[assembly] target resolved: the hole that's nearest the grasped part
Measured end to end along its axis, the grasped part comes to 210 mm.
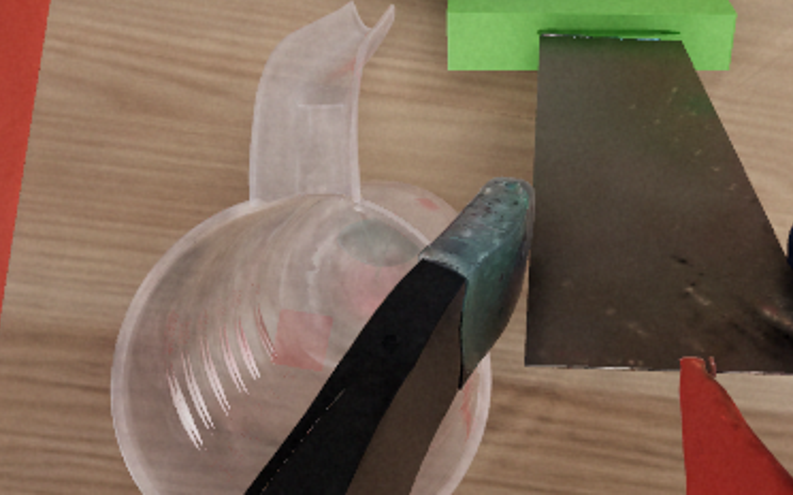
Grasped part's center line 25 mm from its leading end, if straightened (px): (622, 77)
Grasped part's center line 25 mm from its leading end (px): (618, 64)
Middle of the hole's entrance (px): (609, 32)
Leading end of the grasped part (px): (610, 37)
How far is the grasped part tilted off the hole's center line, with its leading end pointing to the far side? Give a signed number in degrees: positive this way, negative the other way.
+10
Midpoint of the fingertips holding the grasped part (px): (663, 174)
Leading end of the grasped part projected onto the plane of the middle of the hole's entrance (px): (609, 33)
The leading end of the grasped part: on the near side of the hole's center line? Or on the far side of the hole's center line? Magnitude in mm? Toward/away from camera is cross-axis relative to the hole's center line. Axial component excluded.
0.4 mm to the far side
